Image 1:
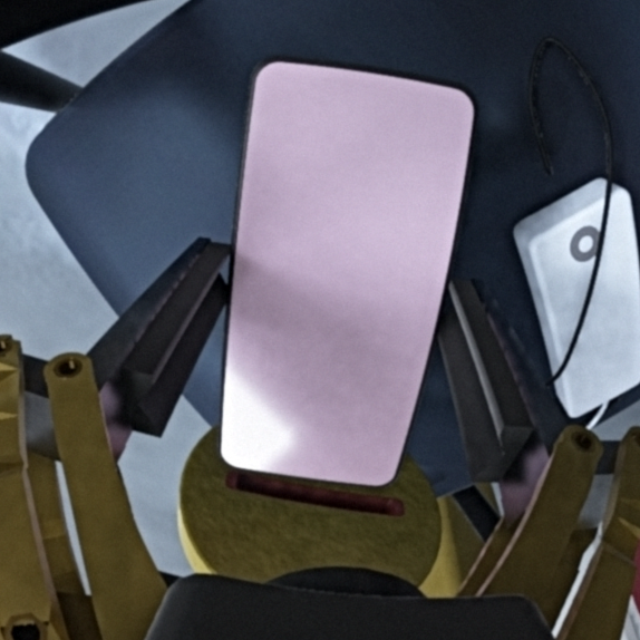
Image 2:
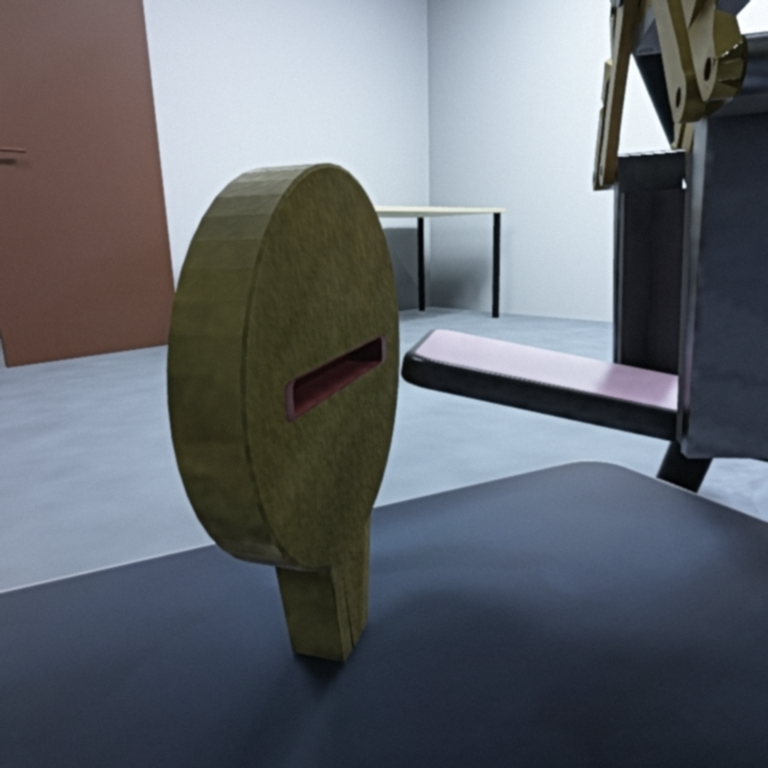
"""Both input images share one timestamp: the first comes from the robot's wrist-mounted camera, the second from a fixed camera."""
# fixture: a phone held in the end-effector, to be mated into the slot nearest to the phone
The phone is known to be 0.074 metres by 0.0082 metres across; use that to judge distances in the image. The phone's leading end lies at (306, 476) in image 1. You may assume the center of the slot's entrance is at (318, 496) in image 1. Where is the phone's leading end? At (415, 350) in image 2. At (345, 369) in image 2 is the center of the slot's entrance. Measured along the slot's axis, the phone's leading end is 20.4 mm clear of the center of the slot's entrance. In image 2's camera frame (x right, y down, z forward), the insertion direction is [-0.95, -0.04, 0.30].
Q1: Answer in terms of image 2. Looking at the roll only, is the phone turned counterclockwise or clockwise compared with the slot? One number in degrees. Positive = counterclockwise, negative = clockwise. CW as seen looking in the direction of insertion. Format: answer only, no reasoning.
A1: -3

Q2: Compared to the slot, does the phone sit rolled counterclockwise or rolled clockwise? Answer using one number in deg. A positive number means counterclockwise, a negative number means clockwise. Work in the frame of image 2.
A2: -3

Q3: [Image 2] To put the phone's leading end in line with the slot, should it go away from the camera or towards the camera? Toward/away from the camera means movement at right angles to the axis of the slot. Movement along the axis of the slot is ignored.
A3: Towards

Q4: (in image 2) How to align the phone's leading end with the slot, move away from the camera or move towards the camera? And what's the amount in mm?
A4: 9.0 mm towards

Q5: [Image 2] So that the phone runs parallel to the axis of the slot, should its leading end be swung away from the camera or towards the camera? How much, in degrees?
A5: 9° away

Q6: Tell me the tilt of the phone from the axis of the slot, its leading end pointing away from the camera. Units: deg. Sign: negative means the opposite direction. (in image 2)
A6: -9

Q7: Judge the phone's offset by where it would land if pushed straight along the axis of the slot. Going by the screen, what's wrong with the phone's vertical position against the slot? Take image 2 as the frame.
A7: It's high
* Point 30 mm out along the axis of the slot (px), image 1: (336, 457)
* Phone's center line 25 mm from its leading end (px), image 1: (314, 428)
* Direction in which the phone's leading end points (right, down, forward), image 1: [-0.13, 0.96, 0.26]
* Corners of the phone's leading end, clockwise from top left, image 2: (401, 352), (429, 327), (425, 347), (396, 380)
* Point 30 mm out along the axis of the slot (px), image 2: (437, 373)
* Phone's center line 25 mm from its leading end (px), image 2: (492, 365)
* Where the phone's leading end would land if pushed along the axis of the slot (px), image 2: (356, 348)
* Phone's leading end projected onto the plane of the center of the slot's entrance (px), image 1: (295, 501)
